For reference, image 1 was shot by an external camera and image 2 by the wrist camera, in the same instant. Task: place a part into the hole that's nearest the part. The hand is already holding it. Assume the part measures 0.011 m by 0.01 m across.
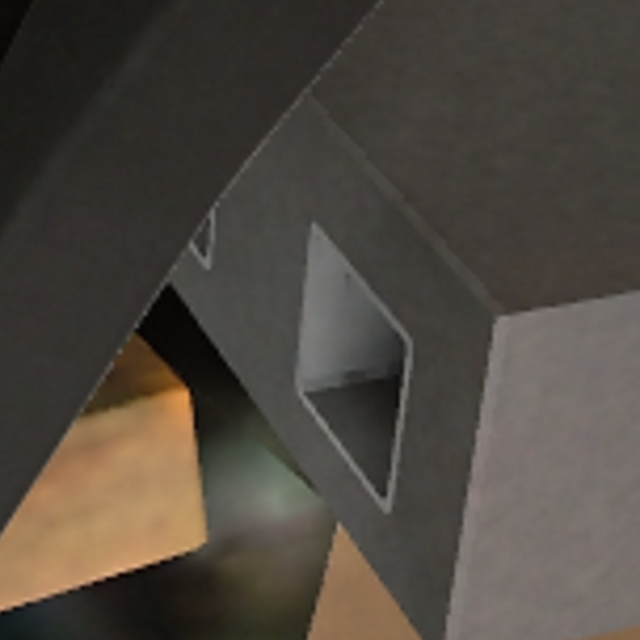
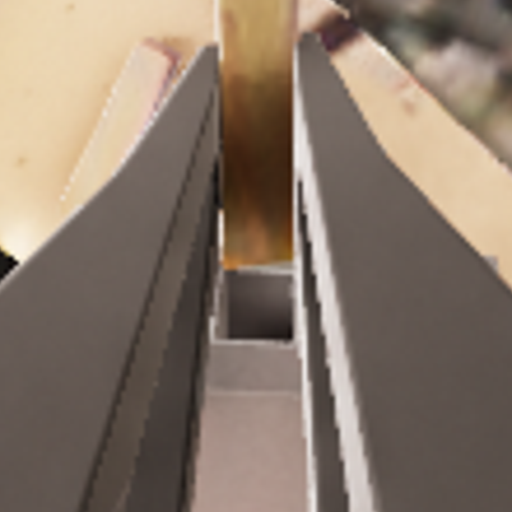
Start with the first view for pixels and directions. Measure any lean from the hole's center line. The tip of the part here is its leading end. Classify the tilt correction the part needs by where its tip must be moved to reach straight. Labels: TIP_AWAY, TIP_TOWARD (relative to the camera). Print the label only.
TIP_AWAY
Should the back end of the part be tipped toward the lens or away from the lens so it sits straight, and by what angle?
Toward the lens, 3°
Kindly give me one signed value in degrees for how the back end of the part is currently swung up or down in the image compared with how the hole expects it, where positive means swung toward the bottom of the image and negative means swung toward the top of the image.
+6°
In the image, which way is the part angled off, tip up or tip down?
Tip up
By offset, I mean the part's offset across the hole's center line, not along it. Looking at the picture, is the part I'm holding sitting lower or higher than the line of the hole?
lower
